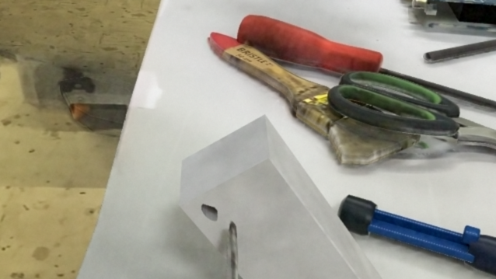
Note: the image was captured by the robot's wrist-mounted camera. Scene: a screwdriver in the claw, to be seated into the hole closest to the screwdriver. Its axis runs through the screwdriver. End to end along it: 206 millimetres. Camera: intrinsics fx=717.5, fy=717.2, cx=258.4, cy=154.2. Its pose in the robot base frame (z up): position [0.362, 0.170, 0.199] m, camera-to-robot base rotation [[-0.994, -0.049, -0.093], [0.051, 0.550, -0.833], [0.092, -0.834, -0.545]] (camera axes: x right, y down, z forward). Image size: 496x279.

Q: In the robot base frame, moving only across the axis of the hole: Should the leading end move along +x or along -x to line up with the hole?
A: +x
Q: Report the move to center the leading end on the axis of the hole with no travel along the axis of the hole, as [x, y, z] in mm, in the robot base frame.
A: [6.6, 0.0, -4.1]
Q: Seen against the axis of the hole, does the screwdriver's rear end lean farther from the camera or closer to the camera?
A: closer
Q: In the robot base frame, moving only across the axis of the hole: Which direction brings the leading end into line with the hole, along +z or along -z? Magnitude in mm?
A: 4.1 mm -z
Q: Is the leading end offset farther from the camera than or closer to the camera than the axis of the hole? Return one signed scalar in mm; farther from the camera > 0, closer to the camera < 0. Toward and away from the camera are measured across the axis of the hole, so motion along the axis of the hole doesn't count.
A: -3.6
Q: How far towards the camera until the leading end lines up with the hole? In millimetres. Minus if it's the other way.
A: -3.6
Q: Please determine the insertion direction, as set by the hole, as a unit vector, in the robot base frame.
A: [0.00, -1.00, 0.00]
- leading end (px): (232, 223)
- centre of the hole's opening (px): (210, 212)
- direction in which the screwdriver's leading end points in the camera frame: [-0.03, -0.51, 0.86]
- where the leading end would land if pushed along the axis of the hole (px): (232, 202)
